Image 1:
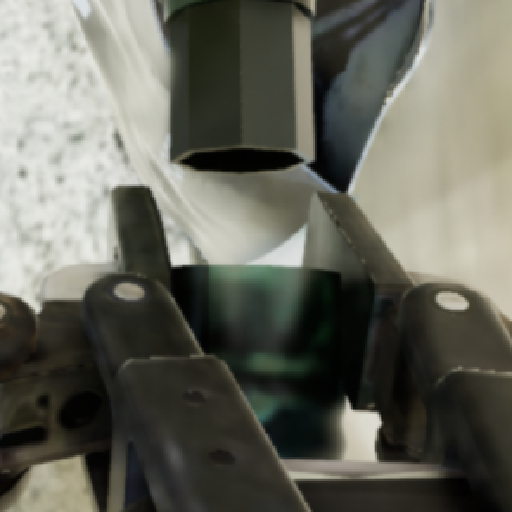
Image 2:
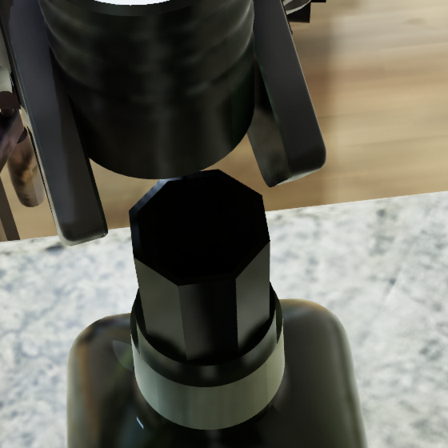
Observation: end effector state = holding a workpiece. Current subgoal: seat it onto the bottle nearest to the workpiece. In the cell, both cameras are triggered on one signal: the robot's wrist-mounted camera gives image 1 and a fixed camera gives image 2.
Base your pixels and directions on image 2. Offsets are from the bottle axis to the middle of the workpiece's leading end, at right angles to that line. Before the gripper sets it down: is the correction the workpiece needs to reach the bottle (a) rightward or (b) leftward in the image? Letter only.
a
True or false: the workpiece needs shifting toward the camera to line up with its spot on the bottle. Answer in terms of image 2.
True
